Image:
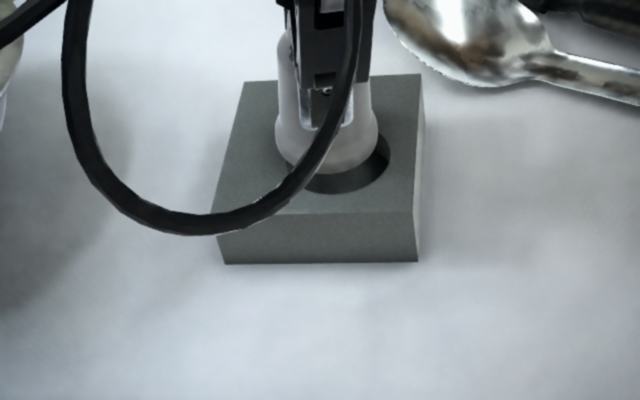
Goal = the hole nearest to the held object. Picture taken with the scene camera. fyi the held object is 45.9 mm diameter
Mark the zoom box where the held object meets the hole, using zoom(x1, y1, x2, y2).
zoom(230, 50, 450, 270)
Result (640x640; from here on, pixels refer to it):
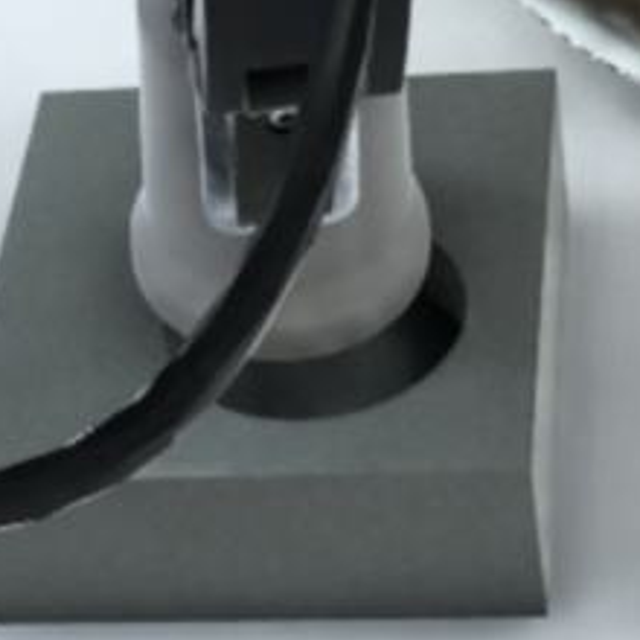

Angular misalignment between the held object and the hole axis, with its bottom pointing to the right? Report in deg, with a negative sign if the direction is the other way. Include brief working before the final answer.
Bottom at x=281, y=255
10 mm back along its center line: x=278, y=209
If it were straight, that would be at x=272, y=206
The difference has a component of 5.9 px to the right
At about 6.56 px/mm, that's 5.9 / 6.56 = 0.9 mm
Its upper end leans asin(0.9 / 10) = 5° that way, so its bottom points to the left
=> -5

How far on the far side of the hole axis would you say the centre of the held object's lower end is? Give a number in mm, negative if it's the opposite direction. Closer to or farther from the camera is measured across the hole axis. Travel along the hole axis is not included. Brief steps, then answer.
Bottom at x=281, y=255, hole at x=313, y=312
Gap along the axis ≈ 5.3 mm
Pushed straight in, it lands at x=285, y=280
Its miss has a component of 36.8 px further from the camera
Scale that way ≈ 4.28 px/mm
Offset = 36.8 / 4.28 = 8.6 mm
=> 8.6

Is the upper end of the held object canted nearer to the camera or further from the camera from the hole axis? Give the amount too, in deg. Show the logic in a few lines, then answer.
If it were straight, the held object would be seen about 49° from end-on
It's seen about 44° from end-on
Its upper end leans 49 - 44 = 5° nearer to the camera, so its bottom points further from the camera
=> 5 degrees nearer
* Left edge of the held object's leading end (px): x=134, y=273
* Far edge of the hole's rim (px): x=295, y=215
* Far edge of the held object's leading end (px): x=264, y=152
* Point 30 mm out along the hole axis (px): x=287, y=163
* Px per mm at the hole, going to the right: 6.5
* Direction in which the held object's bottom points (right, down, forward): [0.04, 0.64, 0.76]
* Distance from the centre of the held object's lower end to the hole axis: 9.2 mm
